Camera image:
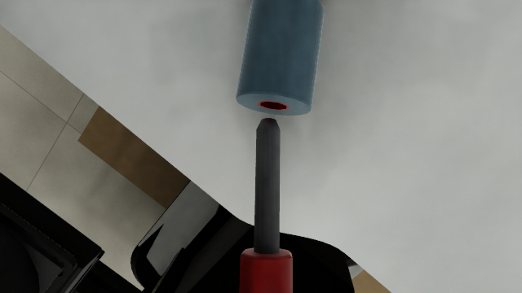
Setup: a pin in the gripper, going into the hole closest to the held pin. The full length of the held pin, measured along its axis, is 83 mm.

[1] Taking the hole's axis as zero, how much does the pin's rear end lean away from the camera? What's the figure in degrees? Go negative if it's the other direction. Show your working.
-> Leading end at (268, 119)
50 mm back along its center line: (266, 273)
If it were straight, that would be at (246, 269)
The difference has a component of 3.0 px towards the camera
At about 1.04 px/mm, that's 3.0 / 1.04 = 2.9 mm
Its rear end leans asin(2.9 / 50) = 3° that way, so its leading end points away from the camera
So: -3

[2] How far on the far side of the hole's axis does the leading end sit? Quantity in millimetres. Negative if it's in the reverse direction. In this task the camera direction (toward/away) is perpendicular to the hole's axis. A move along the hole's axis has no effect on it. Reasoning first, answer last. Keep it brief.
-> Leading end at (268, 119), hole at (273, 105)
Gap along the axis ≈ 4.1 mm
Pushed straight in, it lands at (270, 108)
Its miss has a component of 2.8 px away from the camera
Scale that way ≈ 0.74 px/mm
Offset = 2.8 / 0.74 = 3.8 mm
So: 3.8

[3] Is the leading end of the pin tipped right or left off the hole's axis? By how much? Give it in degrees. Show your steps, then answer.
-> Leading end at (268, 119)
50 mm back along its center line: (266, 273)
If it were straight, that would be at (246, 269)
The difference has a component of 20.3 px right
At about 3.13 px/mm, that's 20.3 / 3.13 = 6.5 mm
Its rear end leans asin(6.5 / 50) = 7° that way, so its leading end points left
So: Left, 7°
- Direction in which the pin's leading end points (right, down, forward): [0.02, -0.99, 0.16]
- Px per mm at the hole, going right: 3.0
